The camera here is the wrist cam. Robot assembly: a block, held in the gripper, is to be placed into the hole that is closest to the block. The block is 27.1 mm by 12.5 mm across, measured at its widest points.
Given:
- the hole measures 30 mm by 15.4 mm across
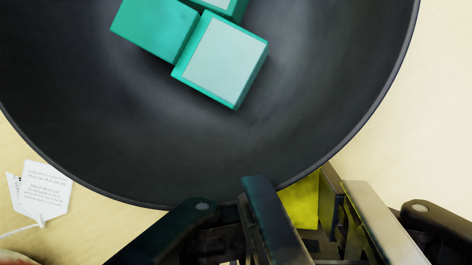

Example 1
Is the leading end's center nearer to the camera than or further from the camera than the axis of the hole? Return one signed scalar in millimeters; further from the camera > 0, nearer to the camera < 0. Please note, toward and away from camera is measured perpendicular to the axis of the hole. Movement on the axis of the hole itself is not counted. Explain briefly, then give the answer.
Leading end at [287, 223], hole at [286, 243]
Gap along the axis ≈ 7.4 mm
Pushed straight in, it lands at [286, 238]
Its miss has a component of 4.8 px further from the camera
Scale that way ≈ 0.8 px/mm
Offset = 4.8 / 0.8 = 6.0 mm
Final answer: 6.0

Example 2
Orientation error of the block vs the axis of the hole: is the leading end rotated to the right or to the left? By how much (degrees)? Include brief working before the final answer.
Leading end at [287, 223]
10 mm back along its center line: [289, 202]
If it were straight, that would be at [289, 202]
The difference has a component of 0.0 px to the right
At about 2.13 px/mm, that's 0.0 / 2.13 = 0.0 mm
Its back end leans asin(0.0 / 10) = 0° that way
Final answer: 0°

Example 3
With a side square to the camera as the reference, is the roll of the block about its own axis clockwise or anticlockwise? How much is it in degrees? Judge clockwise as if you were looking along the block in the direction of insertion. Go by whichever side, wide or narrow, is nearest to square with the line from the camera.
1° anticlockwise

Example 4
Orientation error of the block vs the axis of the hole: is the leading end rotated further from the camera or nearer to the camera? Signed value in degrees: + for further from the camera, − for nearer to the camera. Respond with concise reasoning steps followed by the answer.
If it were straight, the block would be seen about 71° from end-on
It's seen about 70° from end-on
Its back end leans 71 - 70 = 1° nearer to the camera, so its leading end points further from the camera
Final answer: 1

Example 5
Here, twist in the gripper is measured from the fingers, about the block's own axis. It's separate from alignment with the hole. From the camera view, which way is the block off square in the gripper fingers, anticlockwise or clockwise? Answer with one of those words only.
clockwise

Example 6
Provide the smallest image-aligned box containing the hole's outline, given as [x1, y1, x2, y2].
[252, 233, 321, 253]

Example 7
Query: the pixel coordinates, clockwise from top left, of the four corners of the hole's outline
[256, 233], [318, 240], [321, 253], [252, 246]

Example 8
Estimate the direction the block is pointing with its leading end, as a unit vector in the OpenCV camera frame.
[-0.05, 0.99, 0.10]

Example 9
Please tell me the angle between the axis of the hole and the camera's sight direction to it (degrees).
68
